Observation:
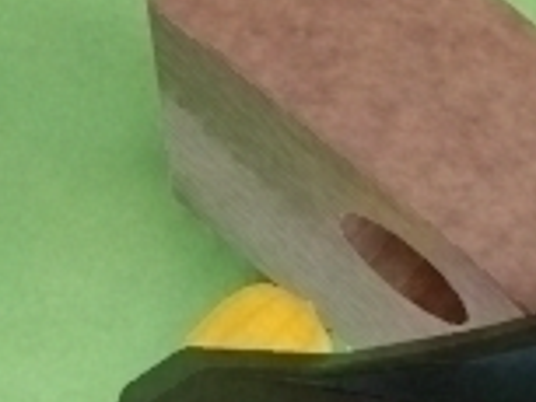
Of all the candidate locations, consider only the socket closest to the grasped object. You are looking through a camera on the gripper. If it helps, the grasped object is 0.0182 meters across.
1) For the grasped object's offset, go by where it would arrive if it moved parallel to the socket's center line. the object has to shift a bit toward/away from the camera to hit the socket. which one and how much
toward, 11.6 mm
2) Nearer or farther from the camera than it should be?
farther
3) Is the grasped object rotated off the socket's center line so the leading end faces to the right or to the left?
Right
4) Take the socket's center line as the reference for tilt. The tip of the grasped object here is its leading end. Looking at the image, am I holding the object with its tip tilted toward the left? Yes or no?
No
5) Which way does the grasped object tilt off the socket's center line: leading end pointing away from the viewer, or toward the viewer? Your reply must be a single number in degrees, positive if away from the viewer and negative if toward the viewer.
-4
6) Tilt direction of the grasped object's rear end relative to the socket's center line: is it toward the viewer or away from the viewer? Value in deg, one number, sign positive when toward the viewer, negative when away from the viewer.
-4
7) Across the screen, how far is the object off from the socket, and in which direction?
6.7 mm to the left
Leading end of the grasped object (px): (310, 301)
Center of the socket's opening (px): (403, 270)
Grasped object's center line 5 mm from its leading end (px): (285, 326)
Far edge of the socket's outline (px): (388, 284)
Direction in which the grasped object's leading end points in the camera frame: [0.69, -0.72, -0.06]
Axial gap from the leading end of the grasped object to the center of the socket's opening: 9.0 mm
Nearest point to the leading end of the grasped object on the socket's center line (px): (359, 321)
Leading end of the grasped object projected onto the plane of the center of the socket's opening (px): (351, 254)
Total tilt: 5 degrees
